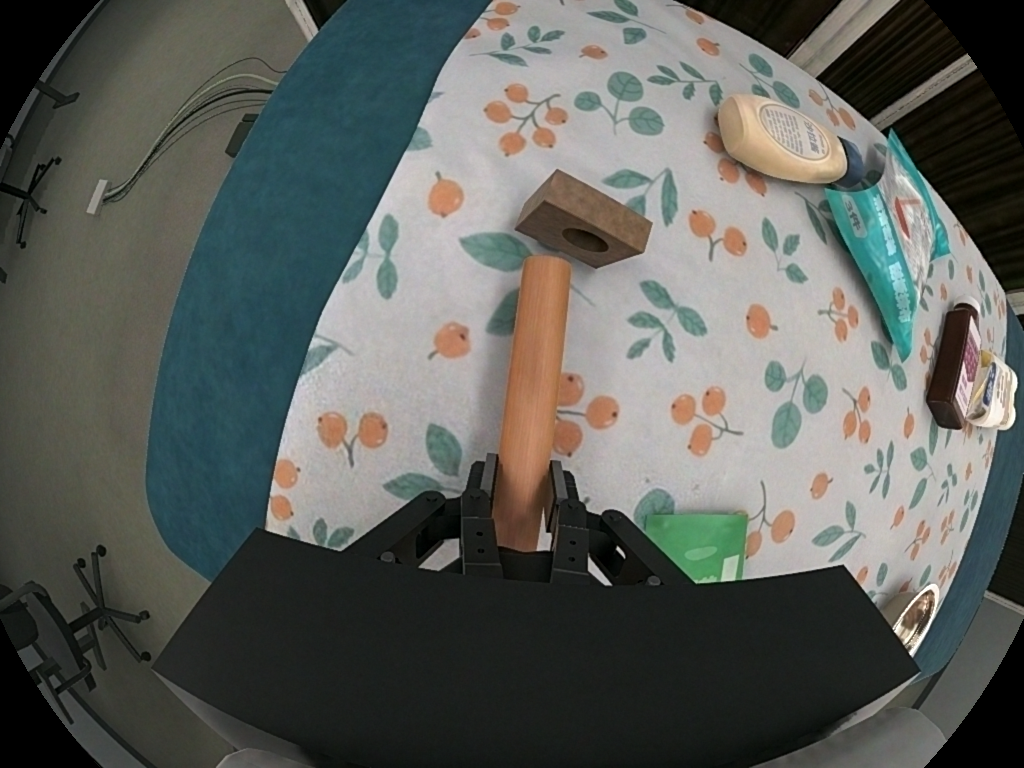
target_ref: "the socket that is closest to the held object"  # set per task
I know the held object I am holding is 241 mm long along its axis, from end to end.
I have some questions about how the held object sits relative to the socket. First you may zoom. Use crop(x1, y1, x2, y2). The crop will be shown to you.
crop(440, 170, 700, 430)
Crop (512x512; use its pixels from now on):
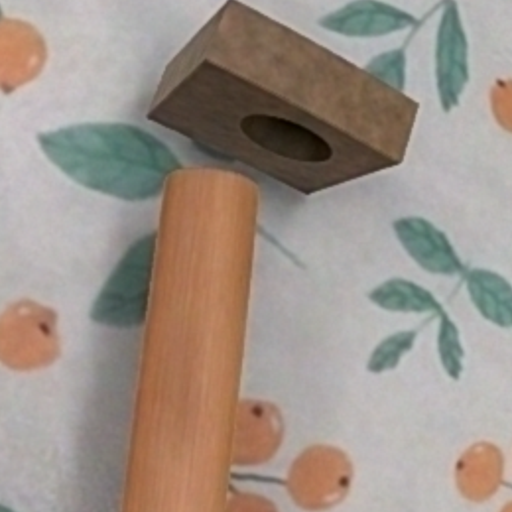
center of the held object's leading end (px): [212, 182]
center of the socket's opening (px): [286, 139]
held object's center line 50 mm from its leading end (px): [191, 359]
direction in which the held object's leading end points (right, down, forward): [0.12, -0.99, 0.02]
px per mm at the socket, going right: 3.6
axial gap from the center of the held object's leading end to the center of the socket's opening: 1.91 cm
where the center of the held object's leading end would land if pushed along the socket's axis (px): [234, 124]
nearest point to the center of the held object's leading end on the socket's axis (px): [265, 198]
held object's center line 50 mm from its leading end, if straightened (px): [150, 350]

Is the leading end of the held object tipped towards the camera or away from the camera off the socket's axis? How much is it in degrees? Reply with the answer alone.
away, 1.9 deg

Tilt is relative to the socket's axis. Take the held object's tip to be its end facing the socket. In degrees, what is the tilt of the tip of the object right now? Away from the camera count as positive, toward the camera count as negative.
+1.9°

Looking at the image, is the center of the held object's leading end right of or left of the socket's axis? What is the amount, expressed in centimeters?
left, 1.51 cm

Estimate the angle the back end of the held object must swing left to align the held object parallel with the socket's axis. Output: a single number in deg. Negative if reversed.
13.0
